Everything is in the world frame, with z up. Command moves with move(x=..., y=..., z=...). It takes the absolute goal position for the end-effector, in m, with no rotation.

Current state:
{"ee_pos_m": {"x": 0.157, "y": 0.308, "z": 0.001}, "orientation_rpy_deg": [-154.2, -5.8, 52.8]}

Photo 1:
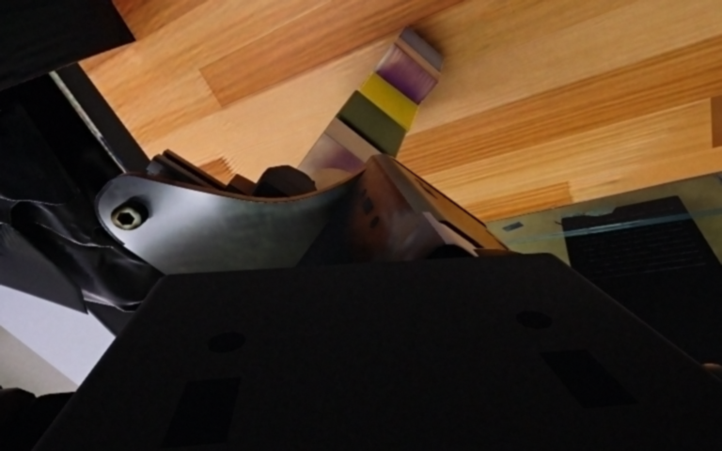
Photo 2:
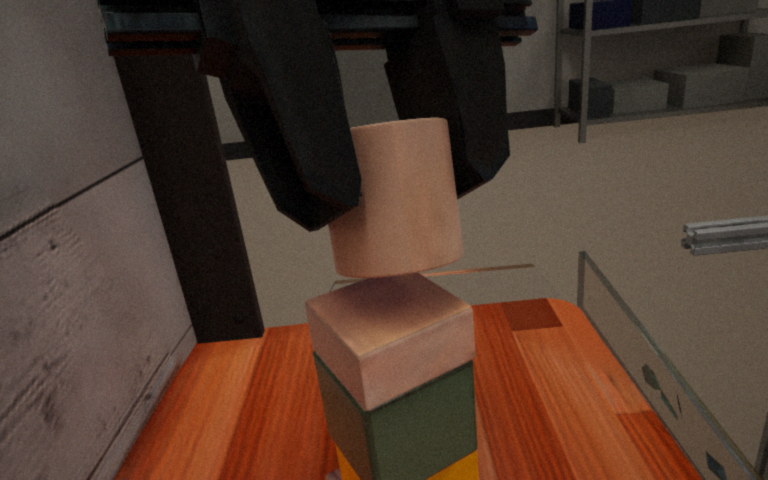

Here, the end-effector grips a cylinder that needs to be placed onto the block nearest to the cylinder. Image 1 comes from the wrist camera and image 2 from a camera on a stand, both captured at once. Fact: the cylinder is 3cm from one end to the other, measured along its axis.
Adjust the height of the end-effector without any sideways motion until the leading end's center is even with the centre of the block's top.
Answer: move(x=0.157, y=0.308, z=-0.009)
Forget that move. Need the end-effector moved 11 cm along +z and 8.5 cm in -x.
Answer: move(x=0.072, y=0.308, z=0.111)
